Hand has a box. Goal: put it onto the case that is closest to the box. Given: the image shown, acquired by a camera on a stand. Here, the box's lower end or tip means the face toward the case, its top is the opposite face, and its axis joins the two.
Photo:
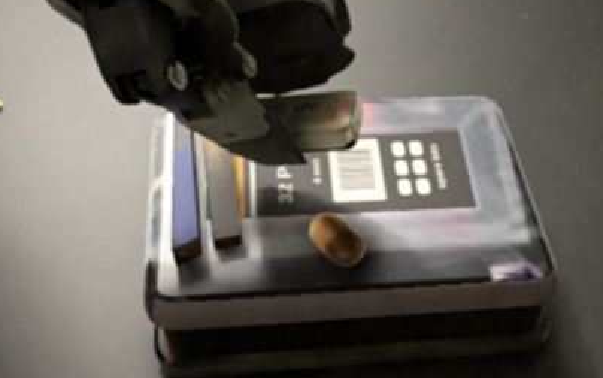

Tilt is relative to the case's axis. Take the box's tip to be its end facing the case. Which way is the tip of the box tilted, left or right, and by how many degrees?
Right, 14 degrees
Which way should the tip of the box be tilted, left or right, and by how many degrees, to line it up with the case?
Left, 14 degrees
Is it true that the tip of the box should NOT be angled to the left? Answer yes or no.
no
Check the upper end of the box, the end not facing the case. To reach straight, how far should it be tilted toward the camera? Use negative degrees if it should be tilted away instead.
6°
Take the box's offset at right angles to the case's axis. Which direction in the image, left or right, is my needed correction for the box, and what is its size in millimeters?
Right, 20.3 mm
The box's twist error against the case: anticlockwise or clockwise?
The twist error is clockwise.
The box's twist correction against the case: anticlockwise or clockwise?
The twist correction is anticlockwise.
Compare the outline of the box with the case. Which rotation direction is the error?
Clockwise
